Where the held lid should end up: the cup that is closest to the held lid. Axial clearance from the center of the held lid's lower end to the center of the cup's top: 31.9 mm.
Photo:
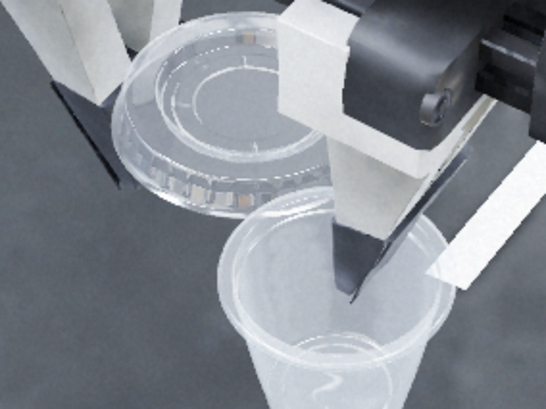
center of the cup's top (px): (336, 271)
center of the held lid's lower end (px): (248, 122)
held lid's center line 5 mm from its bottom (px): (248, 101)
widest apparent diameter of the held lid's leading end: 273 px
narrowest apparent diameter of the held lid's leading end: 184 px
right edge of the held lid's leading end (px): (384, 124)
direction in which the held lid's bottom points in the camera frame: [-0.03, 0.71, 0.70]
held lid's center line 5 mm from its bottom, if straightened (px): (247, 102)
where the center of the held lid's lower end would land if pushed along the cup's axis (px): (252, 243)
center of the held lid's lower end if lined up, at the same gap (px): (337, 151)

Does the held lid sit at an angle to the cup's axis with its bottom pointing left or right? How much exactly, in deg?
2° left

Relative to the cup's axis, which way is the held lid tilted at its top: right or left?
right

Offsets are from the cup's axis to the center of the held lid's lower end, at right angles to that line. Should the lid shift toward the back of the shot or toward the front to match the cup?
Toward the front

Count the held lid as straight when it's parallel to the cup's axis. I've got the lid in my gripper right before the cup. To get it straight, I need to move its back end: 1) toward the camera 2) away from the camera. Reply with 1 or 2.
1

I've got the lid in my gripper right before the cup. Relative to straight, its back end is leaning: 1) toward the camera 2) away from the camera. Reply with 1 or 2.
2
